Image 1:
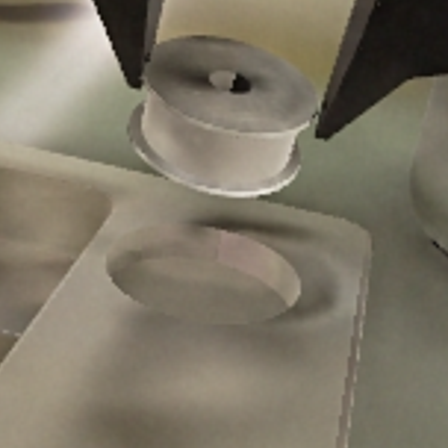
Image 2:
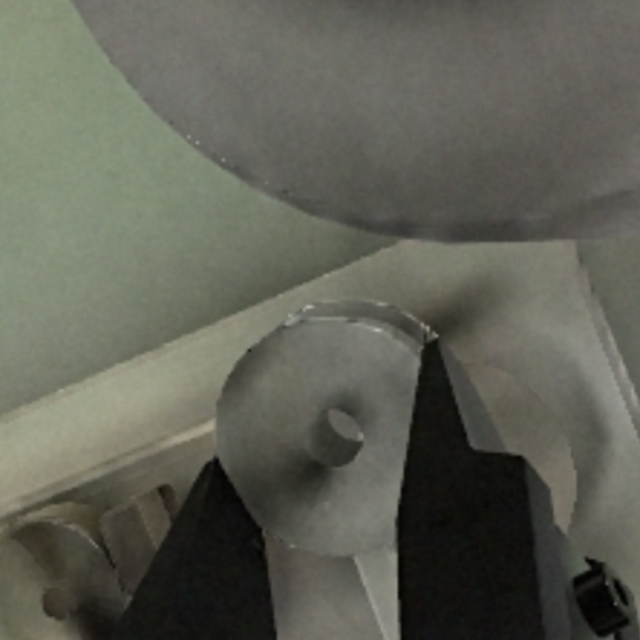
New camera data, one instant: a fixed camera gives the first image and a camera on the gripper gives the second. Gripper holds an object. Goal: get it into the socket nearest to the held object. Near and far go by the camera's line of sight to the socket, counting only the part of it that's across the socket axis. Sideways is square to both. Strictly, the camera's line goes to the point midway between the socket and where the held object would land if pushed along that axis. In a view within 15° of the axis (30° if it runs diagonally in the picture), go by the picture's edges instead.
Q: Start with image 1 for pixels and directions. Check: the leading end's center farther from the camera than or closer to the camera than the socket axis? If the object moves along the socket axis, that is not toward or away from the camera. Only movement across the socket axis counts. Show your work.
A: Image 1: leading end at [214, 143], socket at [203, 270]
Image 2: leading end at [355, 411], socket at [462, 479]
Let g be the gap along the axis, d the offset away from image 1's camera, and s the offset to the right in image 1
s ≈ -1.5 mm
In image 1 it looks 18.2 mm out along the axis: 0.88 g + 0.47 d = 18.2
In image 2 it looks -11.8 mm across the axis (down is positive): -1.0 d - 0.05 s = -11.8
Solving: g = 14.3 mm, d = 11.9 mm
Final answer: Farther

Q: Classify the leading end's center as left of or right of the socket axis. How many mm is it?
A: Left, 1.5 mm

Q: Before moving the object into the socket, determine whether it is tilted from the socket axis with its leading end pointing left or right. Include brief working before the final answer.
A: Leading end at [214, 143]
10 mm back along its center line: [230, 85]
If it were straight, that would be at [225, 78]
The difference has a component of 5.8 px right
At about 7.05 px/mm, that's 5.8 / 7.05 = 0.8 mm
Its rear end leans asin(0.8 / 10) = 5° that way, so its leading end points left
Final answer: Left

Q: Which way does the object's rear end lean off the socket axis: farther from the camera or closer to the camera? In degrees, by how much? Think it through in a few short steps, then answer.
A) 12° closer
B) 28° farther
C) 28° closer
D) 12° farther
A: If it were straight, the object would be seen about 69° from end-on
It's seen about 57° from end-on
Its rear end leans 69 - 57 = 12° closer to the camera, so its leading end points farther from the camera
Final answer: A
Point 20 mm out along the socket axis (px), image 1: [226, 137]
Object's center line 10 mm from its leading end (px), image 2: [334, 437]
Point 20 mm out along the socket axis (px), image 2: [398, 511]
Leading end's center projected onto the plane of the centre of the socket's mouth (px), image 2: [404, 395]
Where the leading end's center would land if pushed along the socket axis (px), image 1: [199, 231]

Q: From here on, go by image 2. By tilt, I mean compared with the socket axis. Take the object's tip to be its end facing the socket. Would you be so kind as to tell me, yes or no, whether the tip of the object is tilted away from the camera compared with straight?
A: Yes

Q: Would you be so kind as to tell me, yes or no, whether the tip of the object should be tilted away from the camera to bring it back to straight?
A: No
